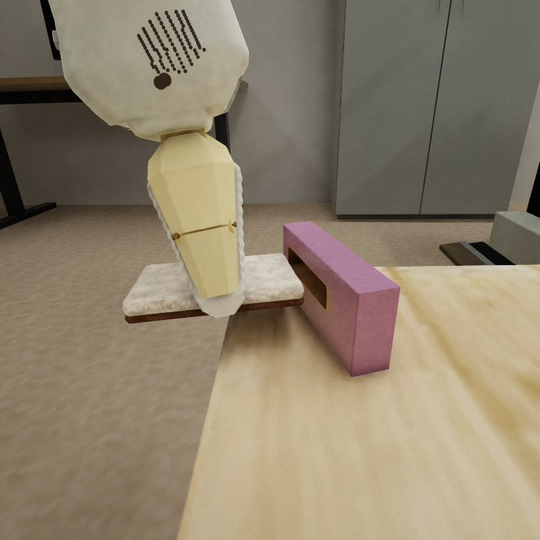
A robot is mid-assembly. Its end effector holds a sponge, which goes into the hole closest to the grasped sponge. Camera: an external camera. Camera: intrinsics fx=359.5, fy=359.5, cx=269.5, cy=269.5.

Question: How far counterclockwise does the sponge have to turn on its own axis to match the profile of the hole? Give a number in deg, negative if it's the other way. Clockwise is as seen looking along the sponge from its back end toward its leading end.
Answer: -6
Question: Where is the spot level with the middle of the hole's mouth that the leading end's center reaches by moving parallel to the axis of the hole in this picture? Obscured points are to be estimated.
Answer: [305, 274]
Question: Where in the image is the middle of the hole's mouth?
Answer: [304, 274]
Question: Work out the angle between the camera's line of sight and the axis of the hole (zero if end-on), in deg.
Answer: 71
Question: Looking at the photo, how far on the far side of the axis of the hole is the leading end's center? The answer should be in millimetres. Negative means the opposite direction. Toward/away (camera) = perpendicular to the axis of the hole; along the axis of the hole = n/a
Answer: -0.1
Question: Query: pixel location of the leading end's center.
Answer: [294, 275]
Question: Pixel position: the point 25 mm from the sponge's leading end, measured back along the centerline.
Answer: [258, 279]
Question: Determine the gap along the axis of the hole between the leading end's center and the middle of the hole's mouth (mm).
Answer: 7.9
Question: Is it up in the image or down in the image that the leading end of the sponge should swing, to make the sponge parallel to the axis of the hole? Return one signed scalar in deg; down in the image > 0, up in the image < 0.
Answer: -2
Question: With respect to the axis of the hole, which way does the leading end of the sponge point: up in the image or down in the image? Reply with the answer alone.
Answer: Down
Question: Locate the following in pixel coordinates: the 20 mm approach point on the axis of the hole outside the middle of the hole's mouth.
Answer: [277, 278]
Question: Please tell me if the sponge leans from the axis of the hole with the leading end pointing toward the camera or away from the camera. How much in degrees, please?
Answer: 7° toward
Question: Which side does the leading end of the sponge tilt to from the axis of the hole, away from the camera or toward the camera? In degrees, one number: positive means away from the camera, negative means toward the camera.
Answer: -7
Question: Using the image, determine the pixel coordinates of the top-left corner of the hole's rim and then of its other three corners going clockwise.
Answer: [288, 245], [327, 286], [326, 310], [288, 265]
